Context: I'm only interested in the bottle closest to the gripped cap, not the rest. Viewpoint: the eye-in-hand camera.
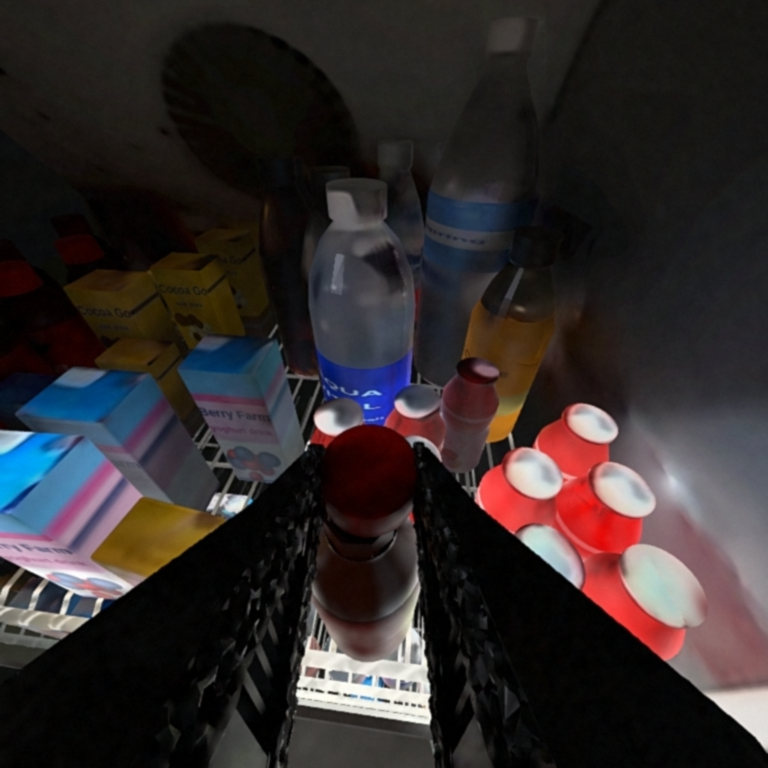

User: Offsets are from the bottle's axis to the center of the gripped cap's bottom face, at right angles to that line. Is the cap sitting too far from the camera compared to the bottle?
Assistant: Yes
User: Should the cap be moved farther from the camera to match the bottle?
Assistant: No
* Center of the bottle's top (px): [359, 507]
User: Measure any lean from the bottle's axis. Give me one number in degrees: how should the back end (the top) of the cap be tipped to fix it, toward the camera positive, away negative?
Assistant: -10°
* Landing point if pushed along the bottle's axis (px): [370, 498]
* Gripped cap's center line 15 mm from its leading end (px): [369, 467]
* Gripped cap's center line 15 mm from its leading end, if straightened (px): [368, 459]
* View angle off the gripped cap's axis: 20°
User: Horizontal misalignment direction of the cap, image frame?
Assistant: right
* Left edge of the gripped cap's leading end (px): [321, 490]
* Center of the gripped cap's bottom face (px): [369, 485]
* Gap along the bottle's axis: 8.2 mm
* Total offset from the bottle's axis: 4.8 mm
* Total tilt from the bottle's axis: 10°
